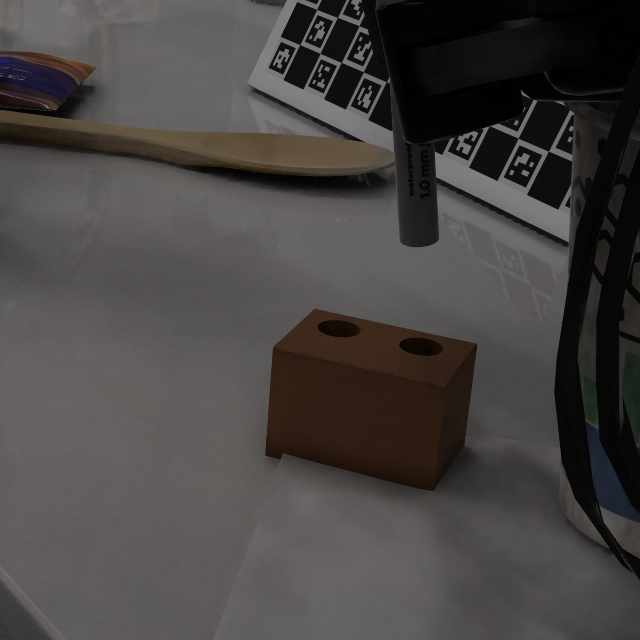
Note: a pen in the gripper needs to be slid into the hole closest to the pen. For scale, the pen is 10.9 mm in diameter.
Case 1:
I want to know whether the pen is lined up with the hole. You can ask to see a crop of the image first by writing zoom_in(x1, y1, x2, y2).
zoom_in(250, 100, 540, 390)
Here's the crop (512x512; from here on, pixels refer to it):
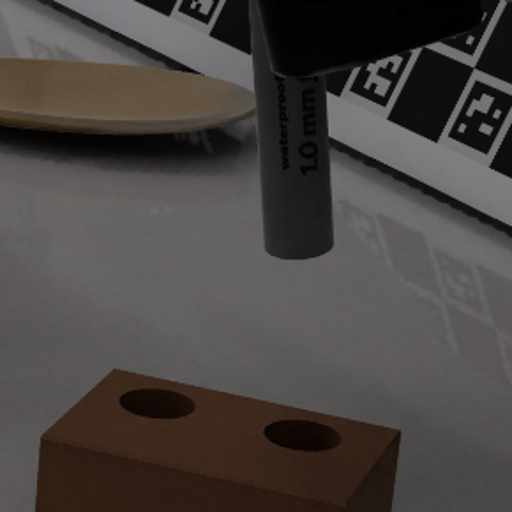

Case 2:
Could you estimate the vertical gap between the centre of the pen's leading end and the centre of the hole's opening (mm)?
31.3 mm

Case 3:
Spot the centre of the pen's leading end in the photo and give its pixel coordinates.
[298, 244]

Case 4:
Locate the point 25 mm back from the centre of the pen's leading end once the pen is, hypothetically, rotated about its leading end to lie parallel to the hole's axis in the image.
[316, 89]

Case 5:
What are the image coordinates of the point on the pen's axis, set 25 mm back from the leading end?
[290, 95]

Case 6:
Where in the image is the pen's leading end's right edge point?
[334, 243]

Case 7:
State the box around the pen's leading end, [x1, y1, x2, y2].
[263, 229, 334, 259]

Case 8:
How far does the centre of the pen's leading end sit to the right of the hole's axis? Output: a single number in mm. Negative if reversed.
-3.9

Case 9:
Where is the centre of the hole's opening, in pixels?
[302, 435]

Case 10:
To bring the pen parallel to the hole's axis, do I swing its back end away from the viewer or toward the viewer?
away

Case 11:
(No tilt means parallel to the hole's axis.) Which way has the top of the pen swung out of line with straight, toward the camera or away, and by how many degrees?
Toward the camera, 7°

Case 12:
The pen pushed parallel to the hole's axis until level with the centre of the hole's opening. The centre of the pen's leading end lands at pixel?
[278, 428]

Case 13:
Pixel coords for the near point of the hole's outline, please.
[301, 450]
